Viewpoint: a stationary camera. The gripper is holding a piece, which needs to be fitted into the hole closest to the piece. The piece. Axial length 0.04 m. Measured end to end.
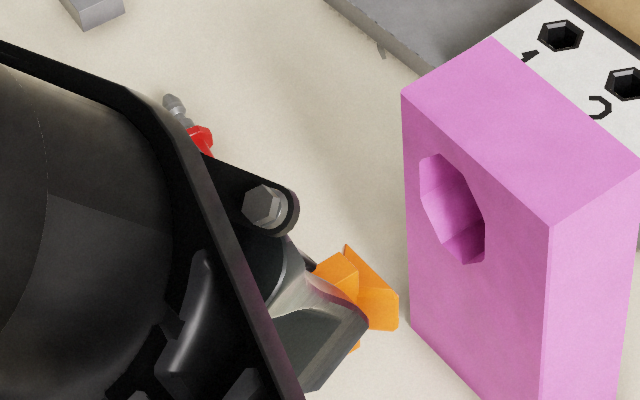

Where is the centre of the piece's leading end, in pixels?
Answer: [373, 285]
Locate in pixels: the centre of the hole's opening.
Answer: [451, 210]
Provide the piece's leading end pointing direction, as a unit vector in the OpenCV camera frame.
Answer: [0.80, -0.47, 0.37]
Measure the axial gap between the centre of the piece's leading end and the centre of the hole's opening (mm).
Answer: 23
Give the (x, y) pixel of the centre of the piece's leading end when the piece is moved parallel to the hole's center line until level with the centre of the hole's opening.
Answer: [452, 234]
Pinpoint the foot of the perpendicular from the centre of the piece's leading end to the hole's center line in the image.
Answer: [371, 262]
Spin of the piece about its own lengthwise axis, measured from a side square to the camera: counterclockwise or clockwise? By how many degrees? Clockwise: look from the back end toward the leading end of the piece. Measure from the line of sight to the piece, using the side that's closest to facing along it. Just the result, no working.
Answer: 32 degrees counterclockwise
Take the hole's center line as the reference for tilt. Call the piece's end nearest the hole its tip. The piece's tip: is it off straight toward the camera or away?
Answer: Away, by 2°.
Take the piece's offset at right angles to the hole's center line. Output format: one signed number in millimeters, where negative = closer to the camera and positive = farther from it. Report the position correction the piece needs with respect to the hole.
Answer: -7
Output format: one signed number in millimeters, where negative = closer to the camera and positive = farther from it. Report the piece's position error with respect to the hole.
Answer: 7
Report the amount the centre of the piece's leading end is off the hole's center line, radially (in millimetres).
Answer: 8
